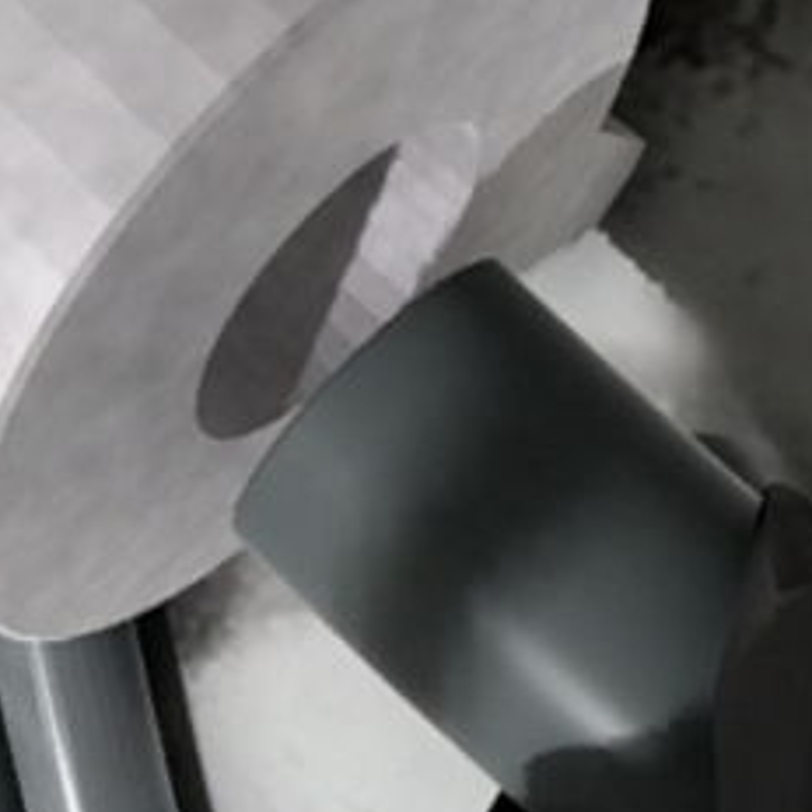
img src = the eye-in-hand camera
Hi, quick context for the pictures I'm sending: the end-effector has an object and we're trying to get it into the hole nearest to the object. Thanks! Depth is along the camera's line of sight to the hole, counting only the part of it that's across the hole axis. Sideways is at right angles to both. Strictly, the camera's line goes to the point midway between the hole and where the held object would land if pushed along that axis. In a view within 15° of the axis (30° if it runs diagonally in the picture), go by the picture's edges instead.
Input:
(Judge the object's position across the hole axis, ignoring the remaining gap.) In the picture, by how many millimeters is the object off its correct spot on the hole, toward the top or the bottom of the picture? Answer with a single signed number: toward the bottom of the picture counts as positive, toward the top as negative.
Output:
+5.9 mm

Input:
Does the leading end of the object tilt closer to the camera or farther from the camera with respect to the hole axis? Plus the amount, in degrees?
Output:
5° closer

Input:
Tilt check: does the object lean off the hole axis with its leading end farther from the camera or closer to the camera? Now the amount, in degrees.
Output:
5° closer

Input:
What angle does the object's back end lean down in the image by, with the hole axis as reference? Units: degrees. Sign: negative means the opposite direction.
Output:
2

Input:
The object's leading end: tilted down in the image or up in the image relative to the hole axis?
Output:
Up
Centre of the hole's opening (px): (343, 284)
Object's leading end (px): (365, 396)
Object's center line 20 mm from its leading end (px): (537, 558)
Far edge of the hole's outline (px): (384, 326)
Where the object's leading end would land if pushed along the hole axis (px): (299, 337)
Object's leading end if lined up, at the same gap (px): (409, 342)
